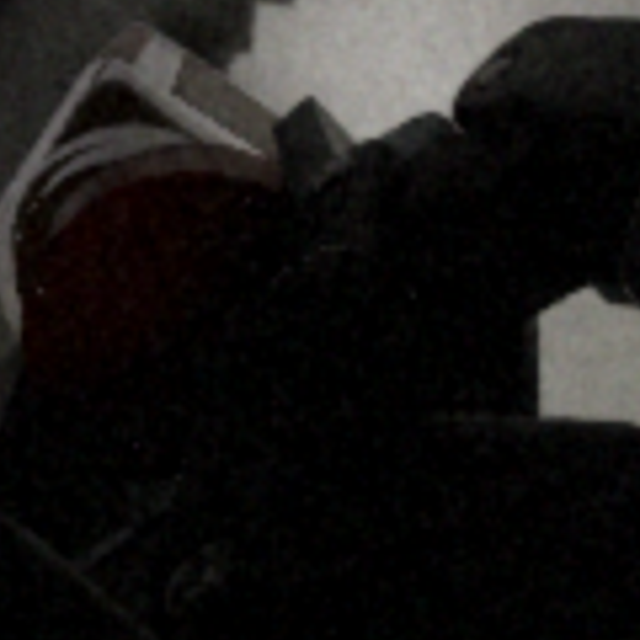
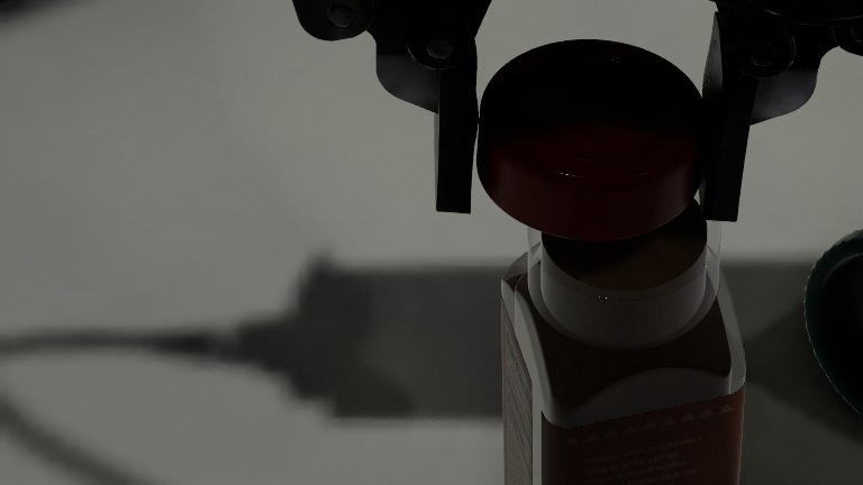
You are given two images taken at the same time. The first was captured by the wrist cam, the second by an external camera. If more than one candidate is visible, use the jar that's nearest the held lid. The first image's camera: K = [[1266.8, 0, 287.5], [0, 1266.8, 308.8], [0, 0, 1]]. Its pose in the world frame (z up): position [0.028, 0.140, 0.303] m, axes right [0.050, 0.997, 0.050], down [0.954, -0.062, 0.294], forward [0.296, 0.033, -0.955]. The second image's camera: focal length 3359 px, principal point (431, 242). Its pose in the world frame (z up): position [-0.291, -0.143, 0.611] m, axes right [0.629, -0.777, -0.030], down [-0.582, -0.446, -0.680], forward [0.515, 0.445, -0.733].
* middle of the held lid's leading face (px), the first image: (194, 299)
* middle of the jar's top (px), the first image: (127, 273)
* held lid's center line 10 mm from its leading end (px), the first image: (193, 328)
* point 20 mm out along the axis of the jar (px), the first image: (116, 314)
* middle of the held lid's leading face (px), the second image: (589, 165)
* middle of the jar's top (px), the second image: (624, 228)
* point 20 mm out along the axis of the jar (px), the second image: (625, 157)
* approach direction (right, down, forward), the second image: [0.03, 0.68, 0.73]
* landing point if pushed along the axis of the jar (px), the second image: (588, 202)
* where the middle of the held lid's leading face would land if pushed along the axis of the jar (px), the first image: (196, 278)
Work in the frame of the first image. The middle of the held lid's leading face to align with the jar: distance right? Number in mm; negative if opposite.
-9.9
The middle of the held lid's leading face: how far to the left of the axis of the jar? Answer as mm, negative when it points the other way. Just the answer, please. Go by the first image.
-9.9
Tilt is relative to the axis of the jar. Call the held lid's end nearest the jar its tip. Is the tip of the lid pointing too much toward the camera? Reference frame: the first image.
Yes
